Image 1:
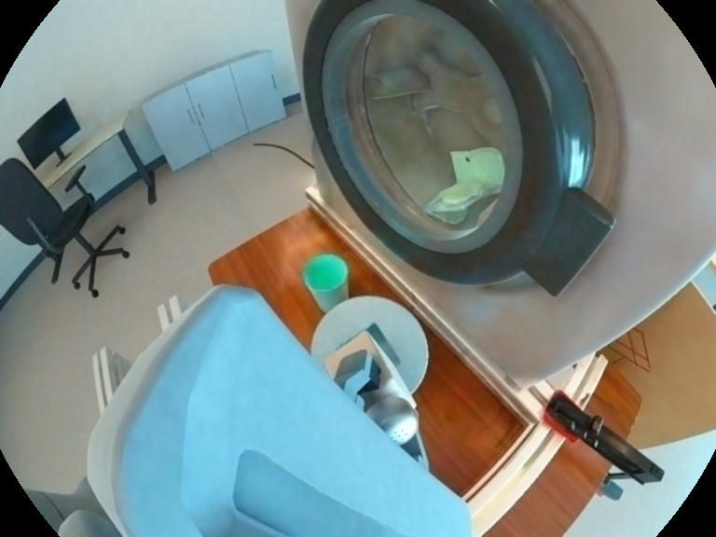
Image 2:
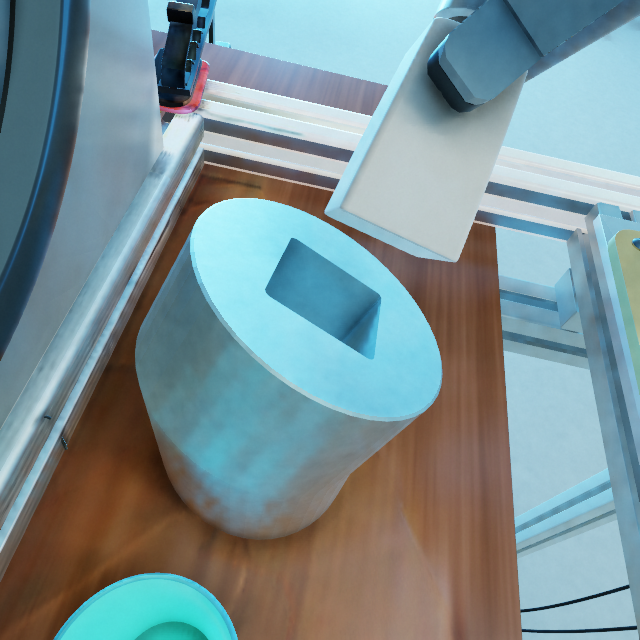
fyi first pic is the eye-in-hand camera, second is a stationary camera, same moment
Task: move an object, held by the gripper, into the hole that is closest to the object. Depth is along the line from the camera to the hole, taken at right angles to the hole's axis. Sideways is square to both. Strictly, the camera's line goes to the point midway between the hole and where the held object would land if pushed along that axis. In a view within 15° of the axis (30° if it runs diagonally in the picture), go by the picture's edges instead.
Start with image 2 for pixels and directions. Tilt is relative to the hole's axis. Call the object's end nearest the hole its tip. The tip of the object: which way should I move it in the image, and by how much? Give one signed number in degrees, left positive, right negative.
15.3°
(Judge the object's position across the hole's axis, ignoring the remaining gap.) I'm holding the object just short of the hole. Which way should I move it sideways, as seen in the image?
Left.
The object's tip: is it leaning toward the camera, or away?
toward
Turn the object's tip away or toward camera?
away
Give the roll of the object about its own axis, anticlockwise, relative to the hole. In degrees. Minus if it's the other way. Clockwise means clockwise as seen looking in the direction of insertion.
2.4
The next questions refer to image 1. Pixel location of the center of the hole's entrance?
[367, 355]
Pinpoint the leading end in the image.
[359, 362]
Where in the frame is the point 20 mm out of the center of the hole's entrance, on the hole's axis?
[363, 359]
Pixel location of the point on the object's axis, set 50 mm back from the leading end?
[381, 403]
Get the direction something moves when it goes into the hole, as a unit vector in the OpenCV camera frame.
[0.18, 0.16, 0.97]
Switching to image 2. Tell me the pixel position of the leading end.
[384, 236]
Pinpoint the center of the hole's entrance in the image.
[329, 294]
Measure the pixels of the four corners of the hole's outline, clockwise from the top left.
[291, 235], [381, 295], [373, 362], [263, 292]
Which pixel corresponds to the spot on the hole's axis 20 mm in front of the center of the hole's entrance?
[365, 250]
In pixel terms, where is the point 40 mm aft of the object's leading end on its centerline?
[441, 109]
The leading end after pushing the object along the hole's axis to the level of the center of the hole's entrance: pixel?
[334, 297]
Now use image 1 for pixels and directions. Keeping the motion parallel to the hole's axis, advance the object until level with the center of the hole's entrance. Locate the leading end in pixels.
[365, 356]
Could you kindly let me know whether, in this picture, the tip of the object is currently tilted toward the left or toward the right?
The tip is tilted toward the left.
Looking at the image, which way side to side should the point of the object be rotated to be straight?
Right
